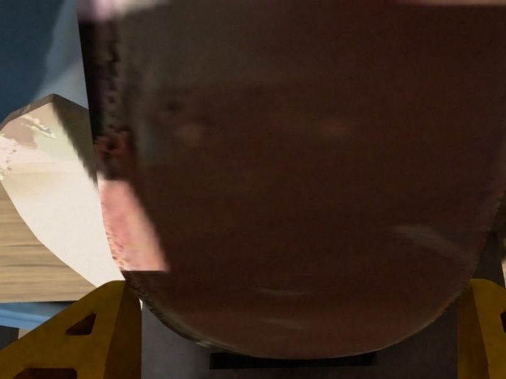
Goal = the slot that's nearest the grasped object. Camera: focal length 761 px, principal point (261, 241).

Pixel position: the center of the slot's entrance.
(293, 359)
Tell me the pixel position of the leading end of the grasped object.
(292, 354)
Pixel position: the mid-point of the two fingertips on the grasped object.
(296, 286)
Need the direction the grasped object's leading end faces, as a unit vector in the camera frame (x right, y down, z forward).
[0.02, 0.29, 0.96]
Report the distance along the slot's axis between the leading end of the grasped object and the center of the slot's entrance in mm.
2.5 mm
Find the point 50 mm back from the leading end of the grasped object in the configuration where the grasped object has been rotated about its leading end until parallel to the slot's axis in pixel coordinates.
(299, 289)
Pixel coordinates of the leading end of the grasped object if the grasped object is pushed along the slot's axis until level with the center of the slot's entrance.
(291, 357)
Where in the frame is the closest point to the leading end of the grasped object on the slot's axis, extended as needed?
(293, 356)
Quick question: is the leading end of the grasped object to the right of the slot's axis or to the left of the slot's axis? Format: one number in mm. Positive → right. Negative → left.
-0.5
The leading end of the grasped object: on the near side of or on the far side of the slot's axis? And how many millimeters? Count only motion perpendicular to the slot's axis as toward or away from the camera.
Far side, 0.5 mm
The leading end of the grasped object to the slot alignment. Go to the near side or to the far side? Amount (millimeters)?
Near side, 0.5 mm
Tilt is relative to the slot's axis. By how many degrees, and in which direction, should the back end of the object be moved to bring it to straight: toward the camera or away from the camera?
8°, away from the camera
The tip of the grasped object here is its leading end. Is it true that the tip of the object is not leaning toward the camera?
Yes
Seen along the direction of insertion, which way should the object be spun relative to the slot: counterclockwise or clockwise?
It should be spun counterclockwise.
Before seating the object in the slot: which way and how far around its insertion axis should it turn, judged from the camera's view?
counterclockwise 2°
